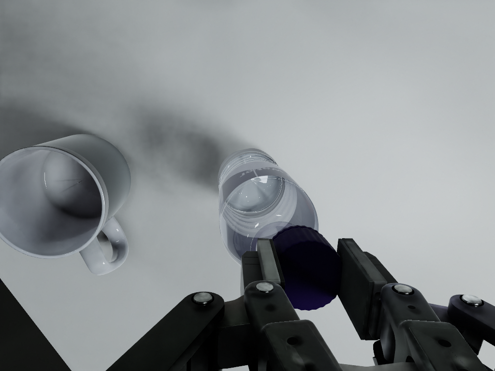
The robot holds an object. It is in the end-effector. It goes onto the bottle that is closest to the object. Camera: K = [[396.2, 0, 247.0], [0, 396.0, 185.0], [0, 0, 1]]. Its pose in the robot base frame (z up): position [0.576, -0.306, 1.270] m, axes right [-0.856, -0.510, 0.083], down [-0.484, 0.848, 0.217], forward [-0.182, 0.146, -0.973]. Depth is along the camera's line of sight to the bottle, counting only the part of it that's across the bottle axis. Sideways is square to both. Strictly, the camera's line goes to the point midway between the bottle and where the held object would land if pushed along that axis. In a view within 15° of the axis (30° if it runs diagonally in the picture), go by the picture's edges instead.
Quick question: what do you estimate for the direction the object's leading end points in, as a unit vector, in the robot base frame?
[-0.06, 0.05, -1.00]
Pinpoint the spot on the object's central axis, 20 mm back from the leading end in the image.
(306, 272)
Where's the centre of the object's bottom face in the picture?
(297, 256)
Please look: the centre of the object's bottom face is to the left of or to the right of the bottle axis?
Right
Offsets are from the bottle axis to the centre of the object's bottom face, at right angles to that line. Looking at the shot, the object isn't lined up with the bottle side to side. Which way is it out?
Right
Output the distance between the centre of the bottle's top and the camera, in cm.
21.6 cm
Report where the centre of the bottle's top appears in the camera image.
(279, 249)
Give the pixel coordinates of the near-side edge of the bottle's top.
(267, 224)
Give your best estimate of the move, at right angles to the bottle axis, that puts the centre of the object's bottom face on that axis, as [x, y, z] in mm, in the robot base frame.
[-1.8, 9.2, 0.0]
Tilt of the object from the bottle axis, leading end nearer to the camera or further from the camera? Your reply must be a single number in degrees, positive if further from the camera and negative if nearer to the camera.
4.4
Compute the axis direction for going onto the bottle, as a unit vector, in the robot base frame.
[0.00, 0.00, -1.00]
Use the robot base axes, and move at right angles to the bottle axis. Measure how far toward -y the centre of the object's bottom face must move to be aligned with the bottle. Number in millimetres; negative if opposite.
-9
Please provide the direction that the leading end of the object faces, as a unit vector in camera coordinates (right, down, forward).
[-0.06, -0.15, 0.99]
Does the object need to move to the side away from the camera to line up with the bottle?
Yes
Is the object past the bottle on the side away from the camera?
No
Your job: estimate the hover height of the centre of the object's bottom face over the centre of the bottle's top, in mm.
31 mm
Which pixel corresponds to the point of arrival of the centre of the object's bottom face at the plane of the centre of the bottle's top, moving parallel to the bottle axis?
(285, 233)
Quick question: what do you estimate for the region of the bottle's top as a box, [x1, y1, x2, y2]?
[250, 221, 307, 276]
